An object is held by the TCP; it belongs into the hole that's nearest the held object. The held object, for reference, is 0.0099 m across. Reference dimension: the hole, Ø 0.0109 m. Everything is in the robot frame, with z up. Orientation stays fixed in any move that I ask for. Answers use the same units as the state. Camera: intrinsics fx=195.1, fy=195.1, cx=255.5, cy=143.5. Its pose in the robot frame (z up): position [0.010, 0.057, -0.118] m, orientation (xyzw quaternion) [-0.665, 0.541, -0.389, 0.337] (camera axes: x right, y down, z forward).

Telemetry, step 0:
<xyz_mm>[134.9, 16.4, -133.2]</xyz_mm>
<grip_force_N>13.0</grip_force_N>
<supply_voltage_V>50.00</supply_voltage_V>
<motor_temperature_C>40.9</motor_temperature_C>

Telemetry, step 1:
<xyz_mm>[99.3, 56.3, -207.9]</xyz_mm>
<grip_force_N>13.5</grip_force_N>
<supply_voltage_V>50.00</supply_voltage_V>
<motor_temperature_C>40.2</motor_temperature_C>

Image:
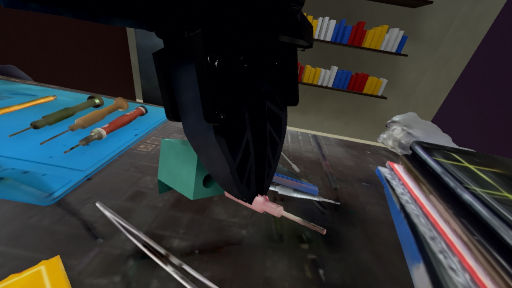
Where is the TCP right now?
[99.3, 56.3, -207.9]
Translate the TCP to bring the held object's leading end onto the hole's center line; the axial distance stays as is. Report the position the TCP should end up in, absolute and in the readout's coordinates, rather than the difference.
[96.3, 59.7, -204.7]
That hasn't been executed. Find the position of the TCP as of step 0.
[134.9, 16.4, -133.2]
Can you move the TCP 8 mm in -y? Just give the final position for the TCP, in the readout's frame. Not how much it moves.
[99.3, 48.3, -207.9]
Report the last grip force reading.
13.5 N
